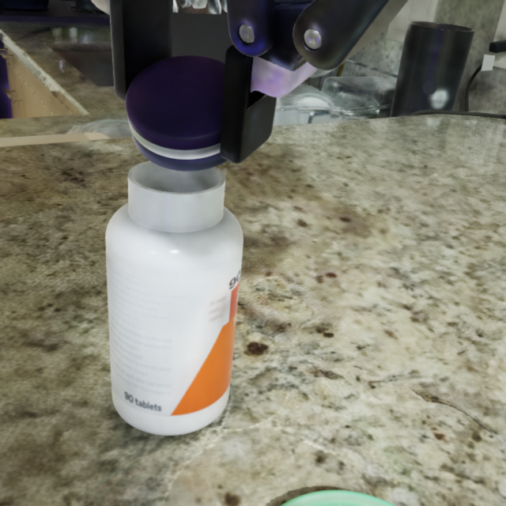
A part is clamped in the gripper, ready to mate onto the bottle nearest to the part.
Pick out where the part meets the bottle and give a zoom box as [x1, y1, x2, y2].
[70, 40, 320, 290]
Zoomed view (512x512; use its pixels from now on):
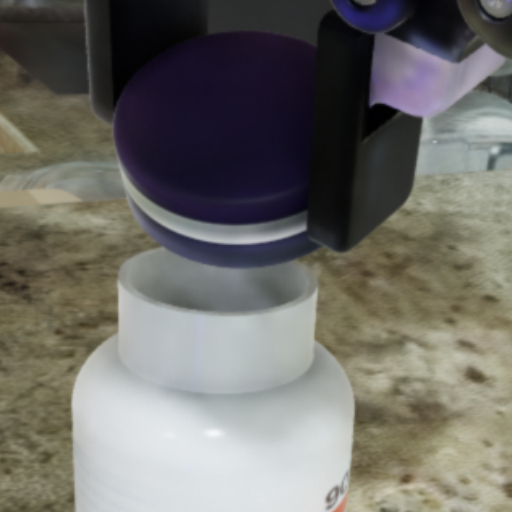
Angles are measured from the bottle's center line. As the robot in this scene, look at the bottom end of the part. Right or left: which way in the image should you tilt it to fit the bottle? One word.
left
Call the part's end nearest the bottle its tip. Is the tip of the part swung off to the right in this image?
Yes.
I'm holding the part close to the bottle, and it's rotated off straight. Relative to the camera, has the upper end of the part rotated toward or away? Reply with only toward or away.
toward
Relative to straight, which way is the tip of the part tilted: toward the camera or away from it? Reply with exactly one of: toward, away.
away
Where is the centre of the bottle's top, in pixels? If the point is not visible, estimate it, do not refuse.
[219, 276]
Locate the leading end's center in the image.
[248, 177]
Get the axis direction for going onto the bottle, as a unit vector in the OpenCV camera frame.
[-0.09, 0.87, 0.48]
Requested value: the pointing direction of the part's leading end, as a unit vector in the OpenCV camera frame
[-0.01, 0.53, 0.85]
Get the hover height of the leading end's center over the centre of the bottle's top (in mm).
18
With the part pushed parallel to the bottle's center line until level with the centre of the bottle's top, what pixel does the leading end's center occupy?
[244, 277]
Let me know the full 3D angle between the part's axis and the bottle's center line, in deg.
29.9
